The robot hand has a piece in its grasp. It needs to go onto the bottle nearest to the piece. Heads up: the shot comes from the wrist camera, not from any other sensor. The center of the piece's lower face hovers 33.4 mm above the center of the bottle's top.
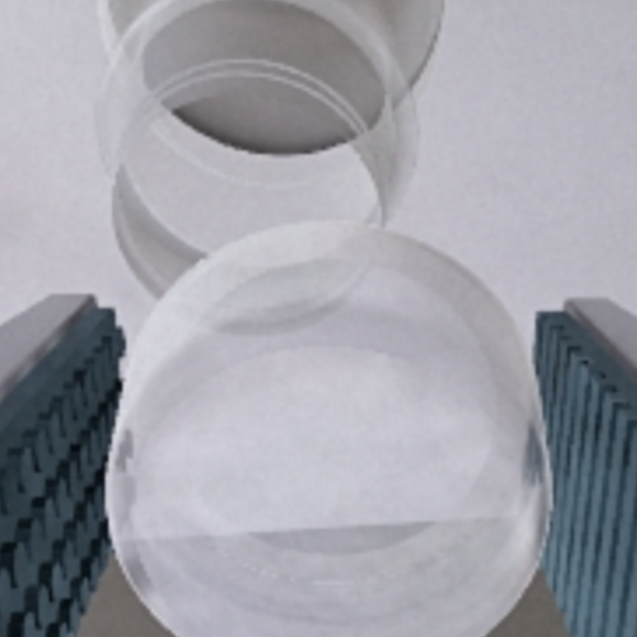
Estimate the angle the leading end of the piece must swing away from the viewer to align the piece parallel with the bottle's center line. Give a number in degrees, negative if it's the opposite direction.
-14
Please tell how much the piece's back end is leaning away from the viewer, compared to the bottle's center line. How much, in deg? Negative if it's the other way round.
-14
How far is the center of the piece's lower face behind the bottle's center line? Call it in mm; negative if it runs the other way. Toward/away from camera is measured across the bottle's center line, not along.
2.5
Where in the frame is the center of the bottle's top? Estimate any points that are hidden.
(249, 213)
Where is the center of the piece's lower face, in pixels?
(331, 420)
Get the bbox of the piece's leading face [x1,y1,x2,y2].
[126, 216, 537, 584]
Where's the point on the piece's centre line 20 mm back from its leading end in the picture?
(328, 528)
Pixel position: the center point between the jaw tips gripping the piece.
(329, 414)
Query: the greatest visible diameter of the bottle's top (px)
281 px
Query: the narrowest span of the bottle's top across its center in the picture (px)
246 px
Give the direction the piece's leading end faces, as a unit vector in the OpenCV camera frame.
[0.01, -0.59, 0.80]
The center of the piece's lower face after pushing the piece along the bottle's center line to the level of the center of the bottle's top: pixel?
(336, 239)
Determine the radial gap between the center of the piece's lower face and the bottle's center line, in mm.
11.0 mm
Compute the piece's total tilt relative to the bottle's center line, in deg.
14°
